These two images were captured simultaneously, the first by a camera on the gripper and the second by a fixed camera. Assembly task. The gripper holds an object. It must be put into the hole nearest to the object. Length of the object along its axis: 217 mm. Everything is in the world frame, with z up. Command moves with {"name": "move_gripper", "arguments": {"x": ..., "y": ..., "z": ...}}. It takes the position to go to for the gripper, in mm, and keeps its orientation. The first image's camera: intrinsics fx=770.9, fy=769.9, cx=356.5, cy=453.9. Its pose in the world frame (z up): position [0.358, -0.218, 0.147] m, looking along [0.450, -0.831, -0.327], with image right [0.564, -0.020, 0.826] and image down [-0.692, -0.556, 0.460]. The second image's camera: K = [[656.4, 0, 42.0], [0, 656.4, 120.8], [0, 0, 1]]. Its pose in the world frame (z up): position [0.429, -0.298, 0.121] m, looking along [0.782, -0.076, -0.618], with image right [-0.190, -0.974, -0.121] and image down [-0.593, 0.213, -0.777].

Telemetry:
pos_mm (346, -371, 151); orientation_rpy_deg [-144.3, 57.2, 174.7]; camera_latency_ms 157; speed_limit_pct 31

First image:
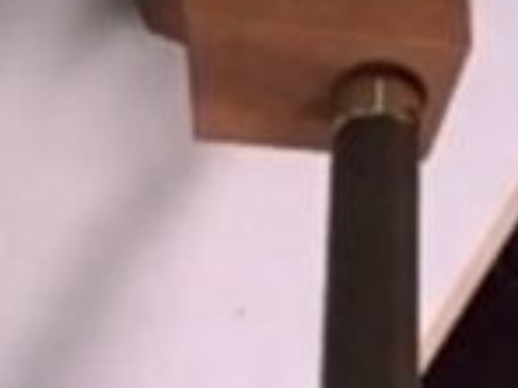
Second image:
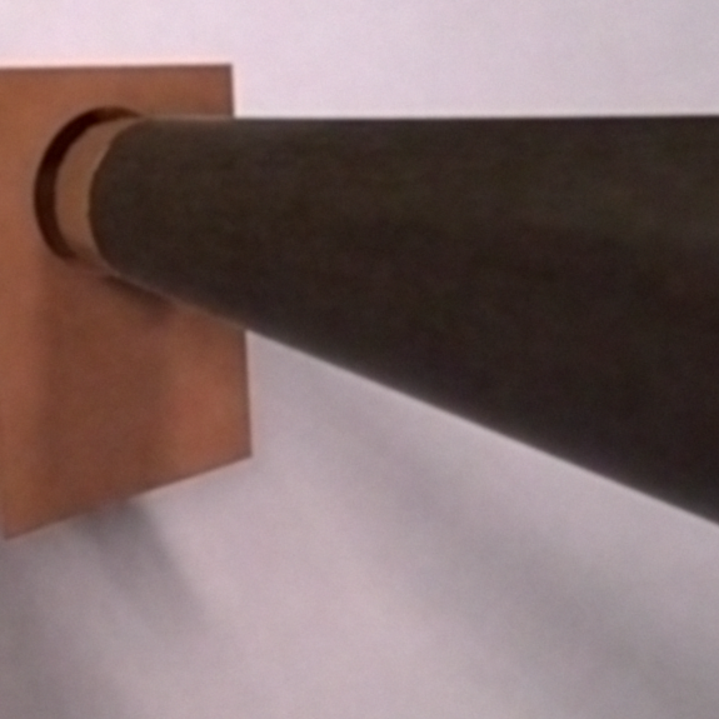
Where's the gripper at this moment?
(346, -371, 151)
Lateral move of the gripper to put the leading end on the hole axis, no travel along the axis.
{"name": "move_gripper", "arguments": {"x": 346, "y": -371, "z": 151}}
